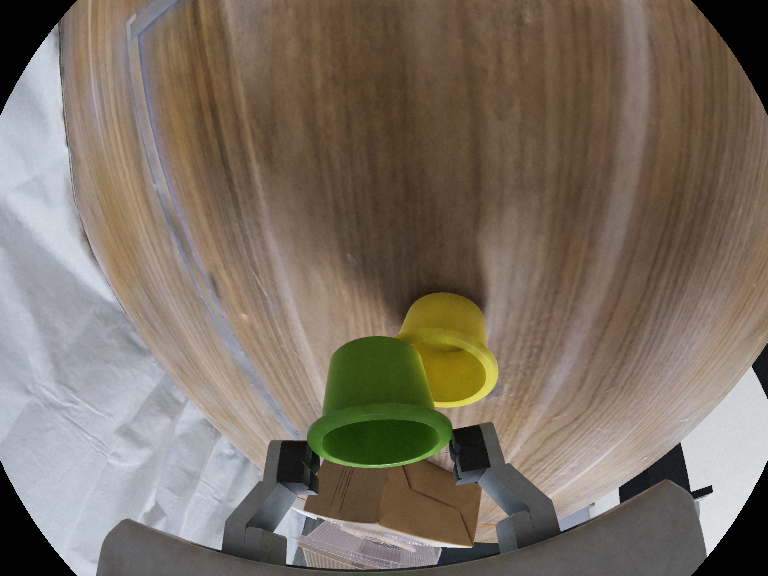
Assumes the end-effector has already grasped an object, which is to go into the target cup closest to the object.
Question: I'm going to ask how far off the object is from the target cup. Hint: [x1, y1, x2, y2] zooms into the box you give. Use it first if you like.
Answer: [270, 180, 590, 500]
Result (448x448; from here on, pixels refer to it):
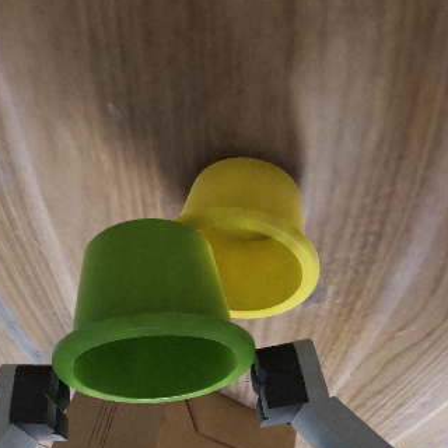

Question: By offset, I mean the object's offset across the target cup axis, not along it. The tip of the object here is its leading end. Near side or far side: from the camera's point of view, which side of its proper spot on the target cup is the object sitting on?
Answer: Near side

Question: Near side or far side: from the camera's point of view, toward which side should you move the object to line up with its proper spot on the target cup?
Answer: Far side

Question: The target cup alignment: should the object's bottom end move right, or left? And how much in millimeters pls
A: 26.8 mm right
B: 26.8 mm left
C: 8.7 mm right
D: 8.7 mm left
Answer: A

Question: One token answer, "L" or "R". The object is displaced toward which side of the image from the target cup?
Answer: L

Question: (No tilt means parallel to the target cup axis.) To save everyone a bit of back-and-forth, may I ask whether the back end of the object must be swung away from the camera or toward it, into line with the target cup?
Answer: Away

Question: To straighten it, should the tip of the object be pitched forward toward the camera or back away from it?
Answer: The tip should be pitched forward toward the camera.

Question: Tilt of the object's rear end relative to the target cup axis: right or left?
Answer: Right

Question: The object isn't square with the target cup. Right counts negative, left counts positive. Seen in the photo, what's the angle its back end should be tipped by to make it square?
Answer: 19°

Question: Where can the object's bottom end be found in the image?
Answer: (147, 262)

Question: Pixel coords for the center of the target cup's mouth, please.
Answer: (233, 275)

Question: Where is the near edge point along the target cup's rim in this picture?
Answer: (251, 230)

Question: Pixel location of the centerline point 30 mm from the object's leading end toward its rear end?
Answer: (153, 351)

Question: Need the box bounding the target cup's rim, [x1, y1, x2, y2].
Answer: [167, 227, 302, 312]

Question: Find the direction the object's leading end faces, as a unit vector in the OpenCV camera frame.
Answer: [-0.07, -0.59, 0.81]

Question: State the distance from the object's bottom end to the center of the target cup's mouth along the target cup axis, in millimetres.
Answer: 7.5 mm

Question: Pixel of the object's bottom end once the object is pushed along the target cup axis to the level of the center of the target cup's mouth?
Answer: (154, 244)
